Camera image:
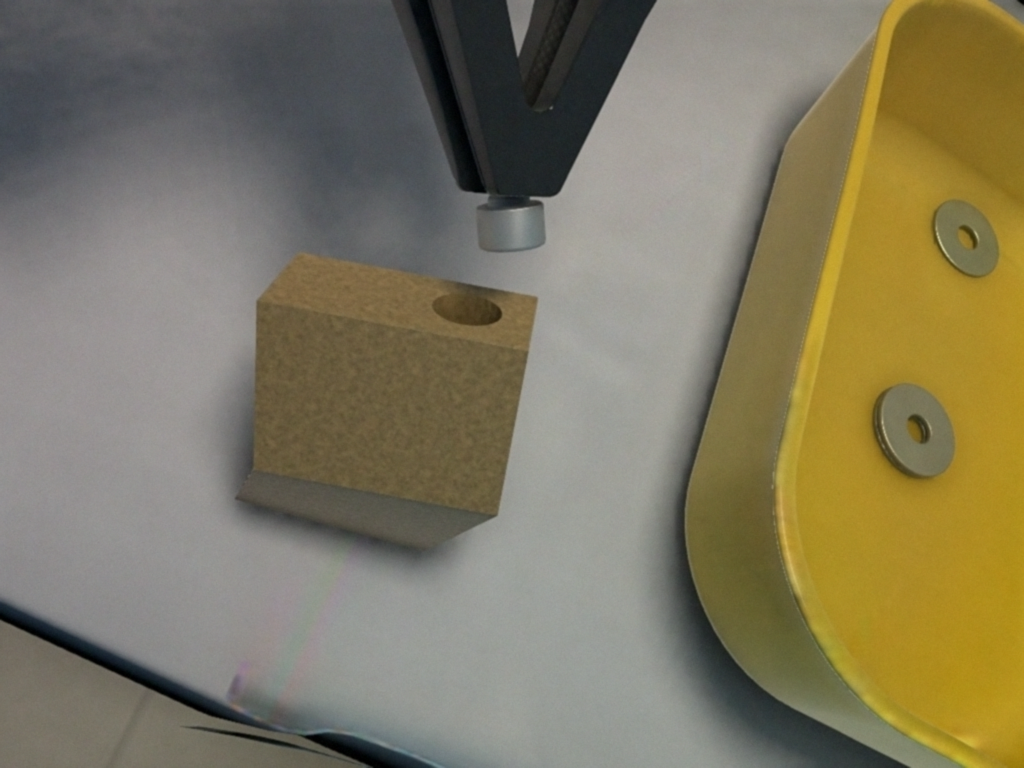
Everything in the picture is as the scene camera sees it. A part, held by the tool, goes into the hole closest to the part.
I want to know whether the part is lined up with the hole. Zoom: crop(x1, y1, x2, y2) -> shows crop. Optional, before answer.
crop(340, 120, 560, 340)
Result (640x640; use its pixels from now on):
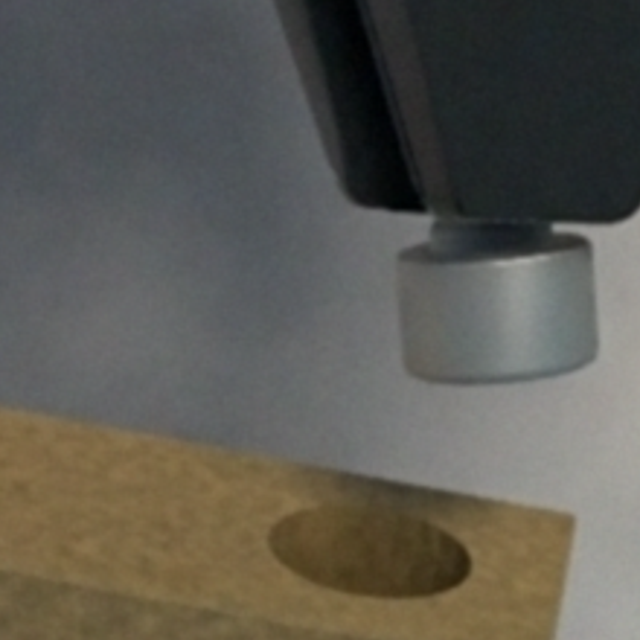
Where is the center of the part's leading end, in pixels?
(502, 368)
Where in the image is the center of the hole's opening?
(370, 550)
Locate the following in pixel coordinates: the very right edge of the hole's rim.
(472, 567)
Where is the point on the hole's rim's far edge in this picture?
(378, 508)
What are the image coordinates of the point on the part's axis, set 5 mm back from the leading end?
(495, 291)
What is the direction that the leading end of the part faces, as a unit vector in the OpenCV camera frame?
[0.08, 0.94, 0.32]
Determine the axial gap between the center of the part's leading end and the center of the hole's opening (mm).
13
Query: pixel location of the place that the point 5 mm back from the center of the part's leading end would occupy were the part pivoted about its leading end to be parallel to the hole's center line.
(514, 296)
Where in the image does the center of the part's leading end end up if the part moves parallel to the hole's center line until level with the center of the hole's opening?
(471, 549)
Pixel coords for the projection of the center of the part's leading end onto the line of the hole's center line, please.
(397, 366)
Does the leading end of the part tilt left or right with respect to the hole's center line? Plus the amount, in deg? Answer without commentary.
14° right
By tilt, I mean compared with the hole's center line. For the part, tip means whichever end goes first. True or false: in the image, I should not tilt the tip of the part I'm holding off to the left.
False
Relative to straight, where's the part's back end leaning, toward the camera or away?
It's leaning away from the camera.
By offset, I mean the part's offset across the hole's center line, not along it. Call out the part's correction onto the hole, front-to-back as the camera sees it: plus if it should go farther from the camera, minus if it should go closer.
-3 mm
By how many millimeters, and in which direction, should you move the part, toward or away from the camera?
3 mm toward the camera
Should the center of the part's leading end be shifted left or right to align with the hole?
left
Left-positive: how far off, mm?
-7 mm
